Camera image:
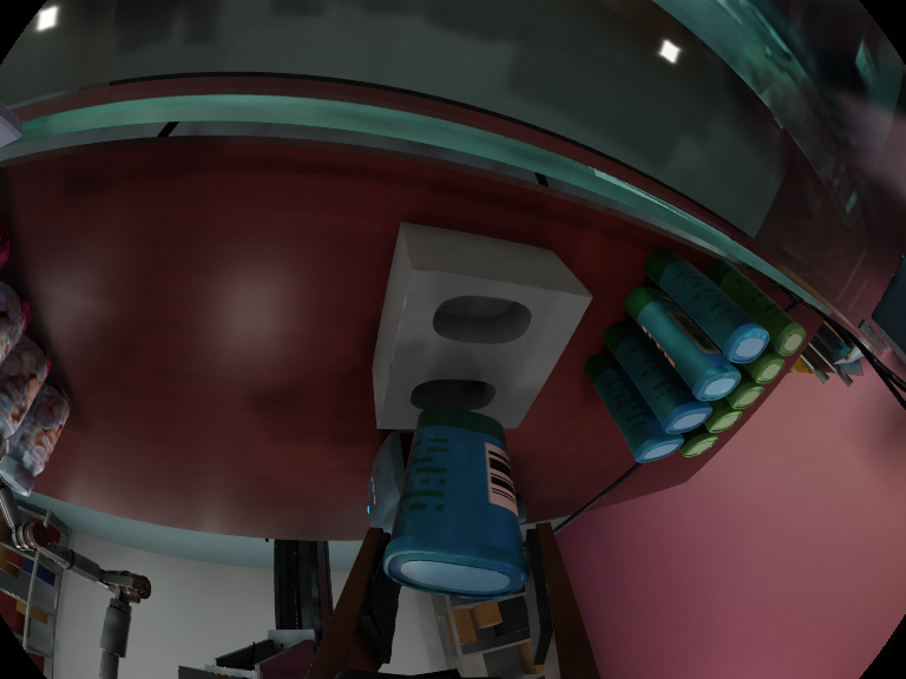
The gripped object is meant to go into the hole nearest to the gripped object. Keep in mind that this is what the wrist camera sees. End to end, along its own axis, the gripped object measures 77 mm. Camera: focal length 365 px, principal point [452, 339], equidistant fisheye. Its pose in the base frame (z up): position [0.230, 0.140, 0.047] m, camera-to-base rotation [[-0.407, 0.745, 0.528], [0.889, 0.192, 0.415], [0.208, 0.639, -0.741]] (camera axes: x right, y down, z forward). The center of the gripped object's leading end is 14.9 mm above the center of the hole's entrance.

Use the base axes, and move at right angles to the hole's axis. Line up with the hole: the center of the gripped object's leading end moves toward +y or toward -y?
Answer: -y
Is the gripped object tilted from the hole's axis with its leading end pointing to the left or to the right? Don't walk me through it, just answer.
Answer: Right
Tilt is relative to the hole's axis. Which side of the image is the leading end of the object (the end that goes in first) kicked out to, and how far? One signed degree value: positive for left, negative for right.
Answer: -8.9°
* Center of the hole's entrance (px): [454, 396]
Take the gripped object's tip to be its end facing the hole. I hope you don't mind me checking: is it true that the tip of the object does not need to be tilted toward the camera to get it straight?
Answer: No
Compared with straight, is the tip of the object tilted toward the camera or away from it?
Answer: The tip is tilted 24.8° away from the camera.
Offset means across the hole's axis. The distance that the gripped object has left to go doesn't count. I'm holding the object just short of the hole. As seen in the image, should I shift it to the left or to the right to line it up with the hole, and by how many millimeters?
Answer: To the right, 1.3 mm
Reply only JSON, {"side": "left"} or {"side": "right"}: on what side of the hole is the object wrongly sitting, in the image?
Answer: {"side": "left"}
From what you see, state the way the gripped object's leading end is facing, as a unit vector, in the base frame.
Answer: [0.25, 0.36, -0.90]
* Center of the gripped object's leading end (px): [460, 430]
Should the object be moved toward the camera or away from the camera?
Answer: toward the camera
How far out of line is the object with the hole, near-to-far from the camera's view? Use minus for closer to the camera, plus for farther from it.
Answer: +5.8 mm
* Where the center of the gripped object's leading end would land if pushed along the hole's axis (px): [453, 404]
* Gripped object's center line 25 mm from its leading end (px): [459, 465]
